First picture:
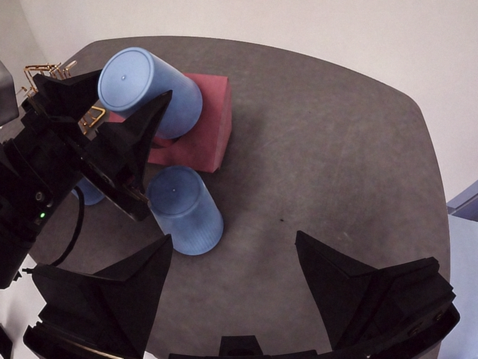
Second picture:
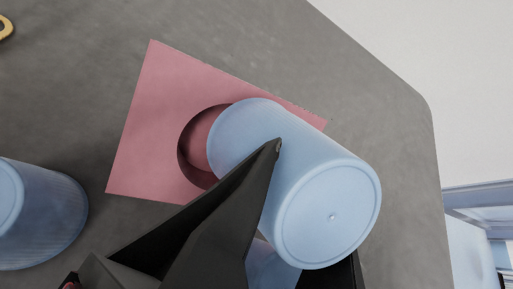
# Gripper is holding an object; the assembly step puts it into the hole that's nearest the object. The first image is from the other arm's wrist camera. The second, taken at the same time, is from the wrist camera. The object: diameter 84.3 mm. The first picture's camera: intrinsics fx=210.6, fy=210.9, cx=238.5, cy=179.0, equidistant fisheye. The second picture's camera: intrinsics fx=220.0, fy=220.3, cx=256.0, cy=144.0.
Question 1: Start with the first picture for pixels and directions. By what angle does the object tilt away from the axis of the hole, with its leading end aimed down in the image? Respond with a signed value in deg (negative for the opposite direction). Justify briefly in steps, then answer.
Leading end at (170, 106)
50 mm back along its center line: (153, 95)
If it were straight, that would be at (153, 100)
The difference has a component of 4.3 px up in the image
At about 0.96 px/mm, that's 4.3 / 0.96 = 4.5 mm
Its tail end leans asin(4.5 / 50) = 5° that way, so its leading end points down in the image
=> 5
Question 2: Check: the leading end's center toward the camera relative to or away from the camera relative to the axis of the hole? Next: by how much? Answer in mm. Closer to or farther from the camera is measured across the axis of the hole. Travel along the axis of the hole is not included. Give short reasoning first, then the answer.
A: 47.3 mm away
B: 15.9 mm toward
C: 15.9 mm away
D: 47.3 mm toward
The first picture: leading end at (170, 106), hole at (158, 116)
The second picture: leading end at (254, 146), hole at (228, 151)
Let g be the gap along the axis, d the offset away from the first picture's camera, and s the offset downward in the first picture
s ≈ -16.9 mm
In the first picture it looks -12.6 mm out along the axis: 0.42 g + 0.9 d + 0.06 s = -12.6
In the second picture it looks 6.0 mm out along the axis: 0.46 g - 0.73 d + 0.51 s = 6.0
Solving: g = 6.5 mm, d = -15.9 mm
=> B
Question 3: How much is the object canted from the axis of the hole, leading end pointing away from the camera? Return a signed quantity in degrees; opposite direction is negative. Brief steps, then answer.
Leading end at (170, 106)
50 mm back along its center line: (153, 95)
If it were straight, that would be at (153, 100)
The difference has a component of 2.0 px away from the camera
At about 0.82 px/mm, that's 2.0 / 0.82 = 2.4 mm
Its tail end leans asin(2.4 / 50) = 3° that way, so its leading end points toward the camera
=> -3
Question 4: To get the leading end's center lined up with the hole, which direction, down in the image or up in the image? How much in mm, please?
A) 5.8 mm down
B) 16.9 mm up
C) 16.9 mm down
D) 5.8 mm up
C
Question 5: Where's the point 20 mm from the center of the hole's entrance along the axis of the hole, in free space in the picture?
(151, 115)
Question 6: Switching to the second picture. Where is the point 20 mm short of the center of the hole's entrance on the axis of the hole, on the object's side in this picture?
(233, 161)
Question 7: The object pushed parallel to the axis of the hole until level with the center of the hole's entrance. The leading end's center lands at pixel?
(252, 143)
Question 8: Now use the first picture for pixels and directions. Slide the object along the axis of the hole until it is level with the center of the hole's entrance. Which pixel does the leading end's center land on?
(172, 106)
